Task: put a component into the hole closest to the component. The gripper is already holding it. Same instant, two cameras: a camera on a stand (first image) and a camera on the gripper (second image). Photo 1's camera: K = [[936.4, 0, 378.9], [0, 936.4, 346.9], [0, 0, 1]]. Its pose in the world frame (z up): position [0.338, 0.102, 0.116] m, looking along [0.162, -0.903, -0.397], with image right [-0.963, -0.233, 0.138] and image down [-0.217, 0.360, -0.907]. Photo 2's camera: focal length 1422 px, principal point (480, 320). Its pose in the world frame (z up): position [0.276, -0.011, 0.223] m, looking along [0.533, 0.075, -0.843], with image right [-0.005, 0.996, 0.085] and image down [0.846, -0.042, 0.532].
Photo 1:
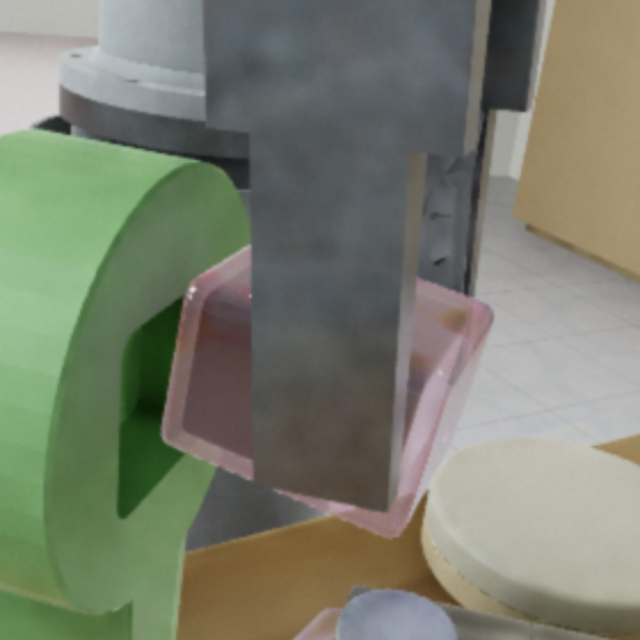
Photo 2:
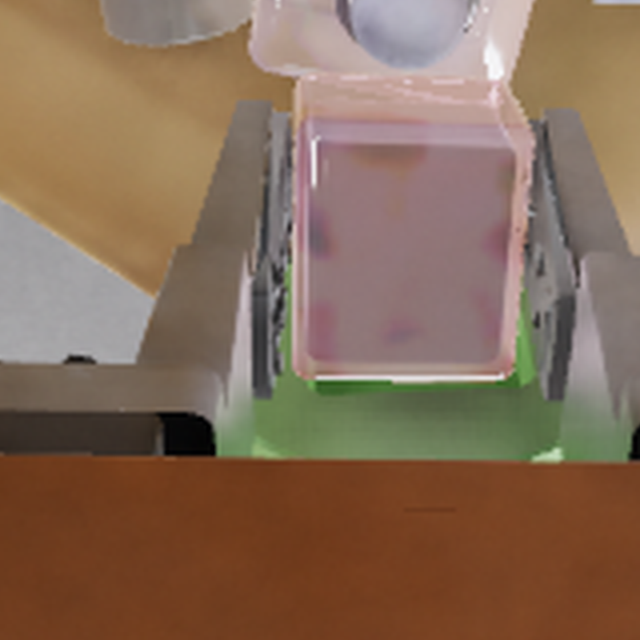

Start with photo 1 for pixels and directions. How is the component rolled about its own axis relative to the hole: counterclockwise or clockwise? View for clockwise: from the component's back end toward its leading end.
Counterclockwise
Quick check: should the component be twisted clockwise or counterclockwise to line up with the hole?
clockwise
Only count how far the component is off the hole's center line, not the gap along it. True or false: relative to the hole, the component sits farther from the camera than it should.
False
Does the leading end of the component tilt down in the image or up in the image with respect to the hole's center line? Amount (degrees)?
Up, 8°
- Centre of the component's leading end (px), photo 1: (221, 328)
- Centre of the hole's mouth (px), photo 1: (173, 388)
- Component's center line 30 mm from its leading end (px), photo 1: (426, 410)
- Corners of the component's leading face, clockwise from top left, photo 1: (182, 279), (281, 220), (249, 365), (153, 449)
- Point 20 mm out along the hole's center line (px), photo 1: (312, 422)
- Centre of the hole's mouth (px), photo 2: (417, 336)
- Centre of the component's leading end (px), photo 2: (398, 342)
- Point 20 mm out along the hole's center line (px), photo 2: (414, 209)
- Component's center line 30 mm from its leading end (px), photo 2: (409, 124)
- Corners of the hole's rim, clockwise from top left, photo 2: (309, 291), (515, 283), (536, 385), (306, 396)
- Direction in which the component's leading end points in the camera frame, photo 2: [-0.07, 0.91, 0.42]
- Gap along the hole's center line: 5.1 mm
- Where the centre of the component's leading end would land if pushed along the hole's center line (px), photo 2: (399, 374)
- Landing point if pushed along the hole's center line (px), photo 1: (185, 320)
